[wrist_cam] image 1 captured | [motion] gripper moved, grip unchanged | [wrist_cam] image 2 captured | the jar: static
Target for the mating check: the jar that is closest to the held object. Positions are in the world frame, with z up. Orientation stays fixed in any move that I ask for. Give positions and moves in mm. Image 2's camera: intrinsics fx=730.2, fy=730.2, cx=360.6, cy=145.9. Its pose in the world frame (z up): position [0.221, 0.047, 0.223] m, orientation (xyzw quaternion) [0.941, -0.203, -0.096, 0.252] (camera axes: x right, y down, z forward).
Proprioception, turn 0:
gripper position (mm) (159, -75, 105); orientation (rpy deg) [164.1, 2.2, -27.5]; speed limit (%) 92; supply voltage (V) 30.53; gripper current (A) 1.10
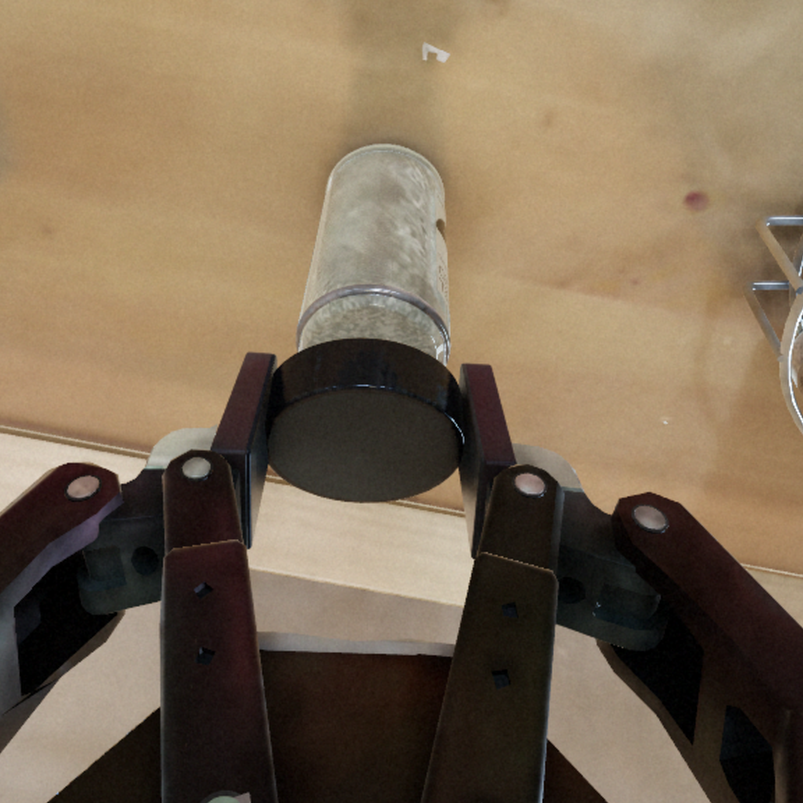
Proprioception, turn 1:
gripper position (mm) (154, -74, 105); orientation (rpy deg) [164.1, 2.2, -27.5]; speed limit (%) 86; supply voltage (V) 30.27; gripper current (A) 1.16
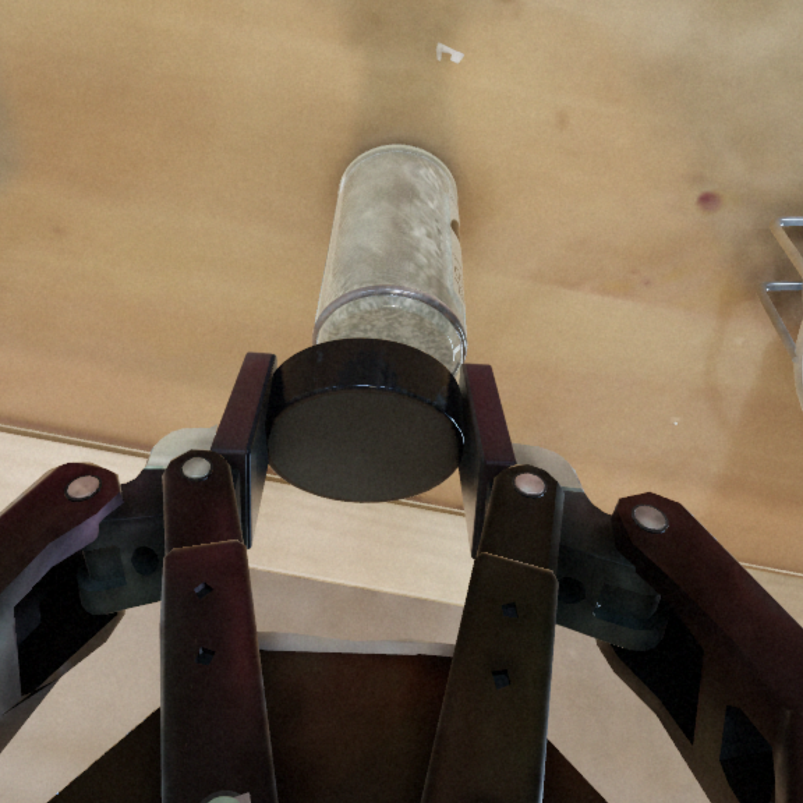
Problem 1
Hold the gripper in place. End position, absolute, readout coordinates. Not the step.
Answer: (154, -74, 105)

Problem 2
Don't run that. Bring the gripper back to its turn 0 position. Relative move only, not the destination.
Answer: (5, -1, 0)
